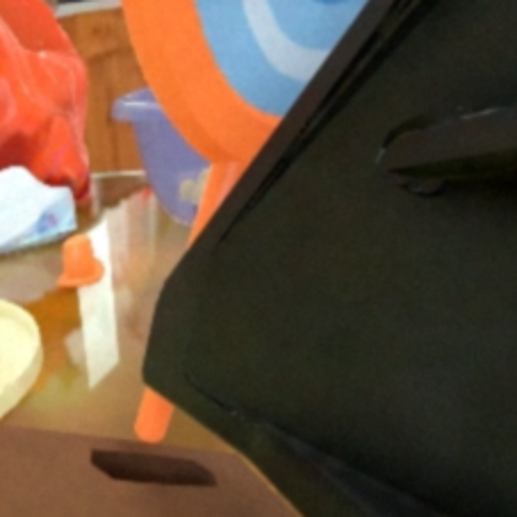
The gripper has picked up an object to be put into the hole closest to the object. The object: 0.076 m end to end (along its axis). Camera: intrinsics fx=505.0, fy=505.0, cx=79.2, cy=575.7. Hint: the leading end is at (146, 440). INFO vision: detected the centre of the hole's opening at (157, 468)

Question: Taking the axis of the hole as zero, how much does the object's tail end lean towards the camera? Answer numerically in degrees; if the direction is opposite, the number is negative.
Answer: -1

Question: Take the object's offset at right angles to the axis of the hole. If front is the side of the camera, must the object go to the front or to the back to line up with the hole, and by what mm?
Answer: To the front, 2 mm.

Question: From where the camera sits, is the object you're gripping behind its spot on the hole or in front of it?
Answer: Behind
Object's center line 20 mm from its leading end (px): (191, 295)
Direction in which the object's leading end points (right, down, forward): [-0.21, 0.77, 0.60]
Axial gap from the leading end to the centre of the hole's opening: 2 mm
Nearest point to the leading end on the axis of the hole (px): (164, 456)
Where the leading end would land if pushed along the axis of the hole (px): (139, 452)
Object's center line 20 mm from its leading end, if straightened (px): (216, 306)
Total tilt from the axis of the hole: 10°
